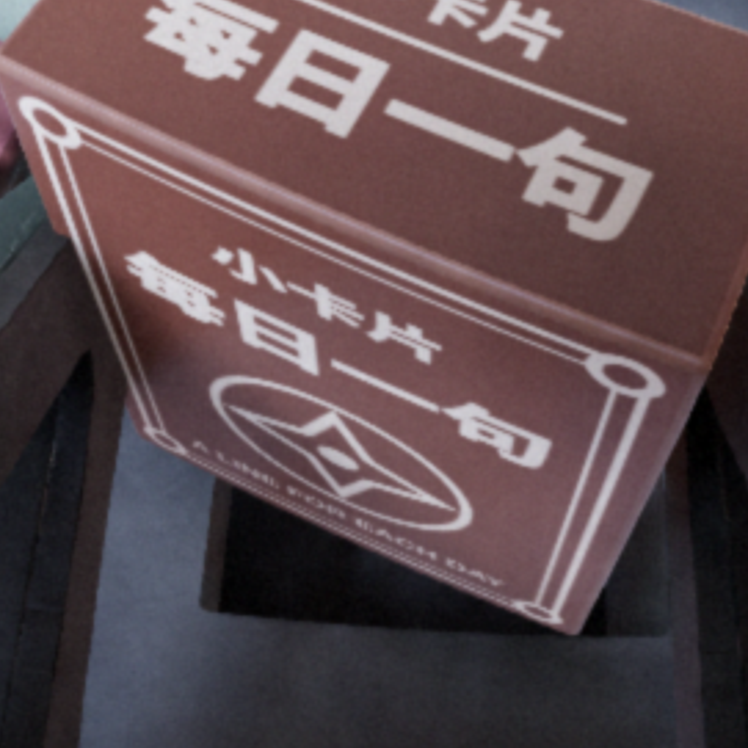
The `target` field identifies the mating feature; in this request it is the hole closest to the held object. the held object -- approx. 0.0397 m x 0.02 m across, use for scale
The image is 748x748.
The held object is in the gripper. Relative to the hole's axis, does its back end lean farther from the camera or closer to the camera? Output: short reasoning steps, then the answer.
If it were straight, the held object would be seen about 22° from end-on
It's seen about 21° from end-on
Its back end leans 22 - 21 = 1° closer to the camera, so its leading end points farther from the camera
Answer: closer

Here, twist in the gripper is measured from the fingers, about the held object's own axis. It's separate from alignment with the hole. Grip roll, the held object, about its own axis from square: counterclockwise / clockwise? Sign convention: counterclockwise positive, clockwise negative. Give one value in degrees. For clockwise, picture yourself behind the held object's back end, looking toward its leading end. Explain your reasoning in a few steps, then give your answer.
Across its leading end, its midline runs from [194, 345] to [623, 533]
Square in the fingers, that would run from [164, 426] to [639, 445]
So it's rolled about 24° clockwise
Answer: -24

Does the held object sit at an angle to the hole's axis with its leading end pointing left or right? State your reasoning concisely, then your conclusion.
Leading end at [401, 442]
50 mm back along its center line: [406, 116]
If it were straight, that would be at [471, 108]
The difference has a component of 60.5 px left
At about 18.48 px/mm, that's 60.5 / 18.48 = 3.3 mm
Its back end leans asin(3.3 / 50) = 4° that way, so its leading end points right
Answer: right

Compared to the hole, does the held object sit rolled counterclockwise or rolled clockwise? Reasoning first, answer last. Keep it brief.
Across its leading end, its midline runs from [194, 345] to [623, 533]
Matched to the hole, that would run from [164, 424] to [639, 447]
So it's rolled about 23° clockwise
Answer: clockwise

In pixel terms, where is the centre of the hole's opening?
[441, 515]

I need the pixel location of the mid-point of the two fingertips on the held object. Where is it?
[397, 243]

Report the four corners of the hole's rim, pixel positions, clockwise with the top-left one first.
[226, 386], [660, 415], [669, 636], [198, 610]

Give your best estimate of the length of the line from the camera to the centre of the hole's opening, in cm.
14.1 cm

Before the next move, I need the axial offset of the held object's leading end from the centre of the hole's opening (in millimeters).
19.3 mm

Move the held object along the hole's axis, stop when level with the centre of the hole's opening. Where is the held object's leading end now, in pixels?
[386, 512]

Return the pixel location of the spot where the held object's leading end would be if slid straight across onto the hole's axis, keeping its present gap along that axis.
[464, 445]
